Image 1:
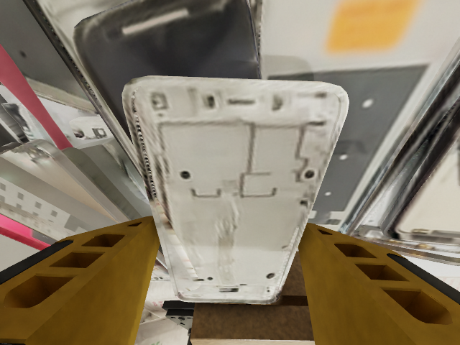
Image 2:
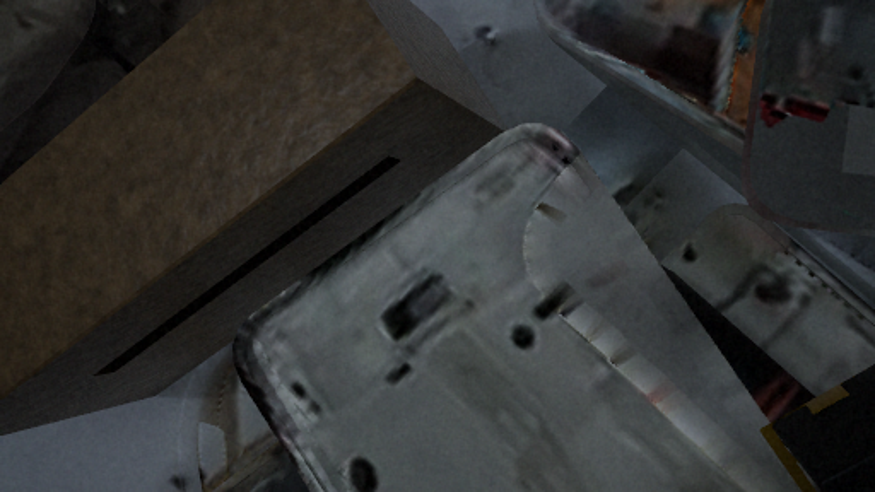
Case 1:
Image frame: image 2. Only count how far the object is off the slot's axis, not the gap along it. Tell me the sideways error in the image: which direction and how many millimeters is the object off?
Right, 24.5 mm
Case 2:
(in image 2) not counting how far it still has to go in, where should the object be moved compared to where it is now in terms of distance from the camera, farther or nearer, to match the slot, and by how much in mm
farther, 13.3 mm
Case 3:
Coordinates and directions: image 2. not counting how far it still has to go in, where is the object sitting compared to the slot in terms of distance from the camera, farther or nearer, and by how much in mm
nearer, 13.3 mm
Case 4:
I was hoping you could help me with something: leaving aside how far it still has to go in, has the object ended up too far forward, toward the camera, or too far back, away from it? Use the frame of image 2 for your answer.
forward
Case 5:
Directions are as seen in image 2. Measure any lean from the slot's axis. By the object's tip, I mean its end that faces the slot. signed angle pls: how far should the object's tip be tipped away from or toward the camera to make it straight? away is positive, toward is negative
+5°
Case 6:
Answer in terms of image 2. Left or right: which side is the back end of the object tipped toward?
Right
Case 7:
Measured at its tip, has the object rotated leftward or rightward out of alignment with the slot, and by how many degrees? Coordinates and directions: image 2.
Leftward, 2°
